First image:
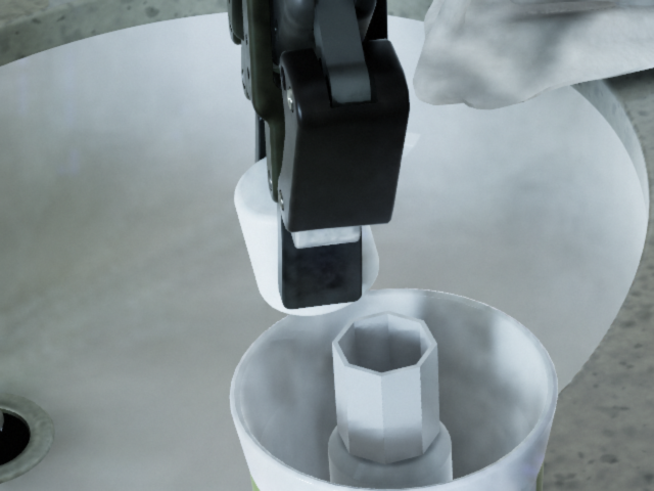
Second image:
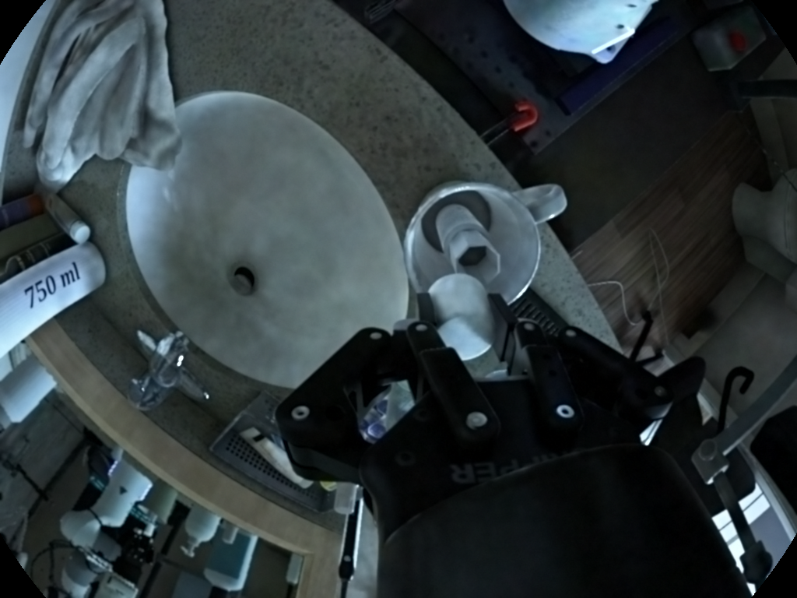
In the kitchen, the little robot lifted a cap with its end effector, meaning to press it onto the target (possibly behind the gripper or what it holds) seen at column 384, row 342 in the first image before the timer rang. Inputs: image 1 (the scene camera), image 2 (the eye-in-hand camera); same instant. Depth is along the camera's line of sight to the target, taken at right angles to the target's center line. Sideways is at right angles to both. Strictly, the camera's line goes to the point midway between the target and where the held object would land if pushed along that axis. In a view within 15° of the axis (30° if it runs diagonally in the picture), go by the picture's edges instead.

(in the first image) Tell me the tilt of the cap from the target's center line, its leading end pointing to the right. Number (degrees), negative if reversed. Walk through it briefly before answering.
Leading end at (320, 278)
10 mm back along its center line: (312, 250)
If it were straight, that would be at (318, 248)
The difference has a component of 5.8 px to the left
At about 3.65 px/mm, that's 5.8 / 3.65 = 1.6 mm
Its rear end leans asin(1.6 / 10) = 9° that way, so its leading end points to the right
Answer: 9

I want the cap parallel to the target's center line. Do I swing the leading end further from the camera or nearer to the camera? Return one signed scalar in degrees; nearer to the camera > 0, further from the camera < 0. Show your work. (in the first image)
If it were straight, the cap would be seen about 53° from end-on
It's seen about 51° from end-on
Its rear end leans 53 - 51 = 2° nearer to the camera, so its leading end points further from the camera
Answer: 2

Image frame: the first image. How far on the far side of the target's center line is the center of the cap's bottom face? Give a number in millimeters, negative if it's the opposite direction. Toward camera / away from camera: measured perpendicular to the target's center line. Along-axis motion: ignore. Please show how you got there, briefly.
The first image: leading end at (320, 278), target at (384, 342)
The second image: leading end at (455, 297), target at (478, 265)
Let g be the gap along the axis, d the offset away from the first image's camera, and s the offset to the right in the first image
s ≈ -16.9 mm
In the first image it looks 18.7 mm out along the axis: 0.78 g + 0.62 d + 0.01 s = 18.7
In the second image it looks 9.8 mm out along the axis: 0.4 g - 0.62 d - 0.68 s = 9.8
Solving: g = 14.6 mm, d = 12.1 mm
Answer: 12.1

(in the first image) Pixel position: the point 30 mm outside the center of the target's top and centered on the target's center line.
(381, 255)

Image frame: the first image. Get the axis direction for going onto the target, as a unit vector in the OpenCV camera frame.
[0.05, 0.81, 0.59]

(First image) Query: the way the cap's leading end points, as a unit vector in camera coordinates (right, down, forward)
[0.21, 0.76, 0.61]

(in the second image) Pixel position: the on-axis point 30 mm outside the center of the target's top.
(489, 285)

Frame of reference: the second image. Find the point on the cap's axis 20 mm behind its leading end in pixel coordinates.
(460, 320)

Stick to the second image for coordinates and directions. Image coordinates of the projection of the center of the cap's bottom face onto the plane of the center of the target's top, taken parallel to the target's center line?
(452, 287)

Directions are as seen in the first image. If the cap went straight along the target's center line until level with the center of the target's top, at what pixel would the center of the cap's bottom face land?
(322, 319)

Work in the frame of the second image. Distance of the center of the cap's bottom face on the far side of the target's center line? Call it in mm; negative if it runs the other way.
7.0

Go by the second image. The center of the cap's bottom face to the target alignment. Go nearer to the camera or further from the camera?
Nearer
